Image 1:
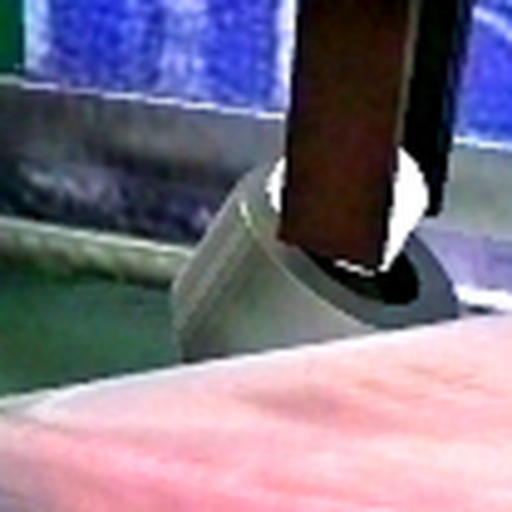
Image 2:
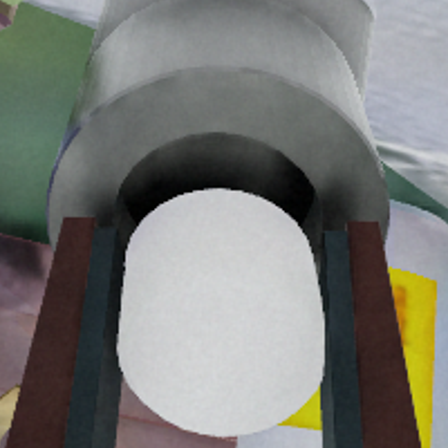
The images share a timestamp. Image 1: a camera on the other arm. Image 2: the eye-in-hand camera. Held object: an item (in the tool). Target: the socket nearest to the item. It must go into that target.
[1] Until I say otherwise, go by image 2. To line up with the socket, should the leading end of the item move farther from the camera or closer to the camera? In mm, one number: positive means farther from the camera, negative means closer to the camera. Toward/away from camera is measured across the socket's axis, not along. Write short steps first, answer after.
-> Image 2: leading end at [219, 271], socket at [218, 224]
Image 1: leading end at [330, 222], socket at [353, 250]
Let g be the gap along the axis, d the offset away from image 2's camera, and s the offset to the right in image 2
s ≈ 0.2 mm
In image 2 it looks 6.8 mm out along the axis: 0.56 g + 0.83 d = 6.8
In image 1 it looks 2.0 mm out along the axis: 0.88 g + 0.05 d - 0.48 s = 2.0
Solving: g = 2.0 mm, d = 6.8 mm
Answer: -6.8

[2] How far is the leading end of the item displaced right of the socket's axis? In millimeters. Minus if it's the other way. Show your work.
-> Leading end at [219, 271], socket at [218, 224]
Gap along the axis ≈ 2.0 mm
Pushed straight in, it lands at [219, 262]
Its miss has a component of 1.4 px right
Scale that way ≈ 6.75 px/mm
Offset = 1.4 / 6.75 = 0.2 mm
Answer: 0.2
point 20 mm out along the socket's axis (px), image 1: [401, 182]
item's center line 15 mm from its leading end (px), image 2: [216, 337]
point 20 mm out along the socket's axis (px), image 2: [217, 313]
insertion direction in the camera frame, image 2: [0.00, -0.43, 0.90]
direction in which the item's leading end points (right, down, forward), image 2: [0.02, -0.41, 0.91]
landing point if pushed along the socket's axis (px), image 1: [325, 228]
